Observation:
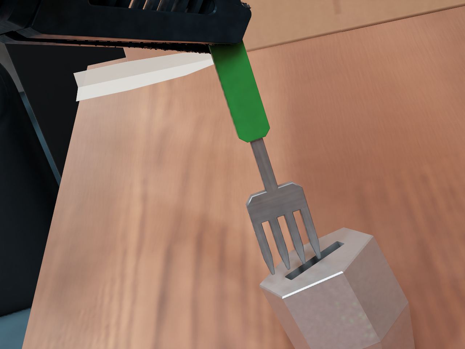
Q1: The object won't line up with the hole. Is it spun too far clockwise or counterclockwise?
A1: It's spun 14° too far clockwise.

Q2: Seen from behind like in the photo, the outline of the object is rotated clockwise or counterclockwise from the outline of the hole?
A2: clockwise

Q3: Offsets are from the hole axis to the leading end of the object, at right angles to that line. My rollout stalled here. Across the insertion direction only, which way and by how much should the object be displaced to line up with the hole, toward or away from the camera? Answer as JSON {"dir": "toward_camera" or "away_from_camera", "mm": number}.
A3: {"dir": "away_from_camera", "mm": 3.1}

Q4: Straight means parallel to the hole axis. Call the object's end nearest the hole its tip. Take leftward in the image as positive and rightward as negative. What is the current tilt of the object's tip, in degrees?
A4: 11°

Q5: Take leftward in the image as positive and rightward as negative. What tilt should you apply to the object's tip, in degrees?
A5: -11°

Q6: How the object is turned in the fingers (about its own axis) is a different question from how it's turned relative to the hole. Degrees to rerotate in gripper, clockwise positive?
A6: -20°

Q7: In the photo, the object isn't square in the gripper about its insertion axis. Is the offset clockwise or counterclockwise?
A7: Clockwise

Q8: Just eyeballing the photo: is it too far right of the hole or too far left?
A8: It's too far left.

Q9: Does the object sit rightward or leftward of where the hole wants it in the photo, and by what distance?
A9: Leftward, 7.2 mm

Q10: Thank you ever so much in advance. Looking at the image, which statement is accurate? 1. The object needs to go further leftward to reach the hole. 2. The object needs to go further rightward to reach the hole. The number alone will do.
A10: 2
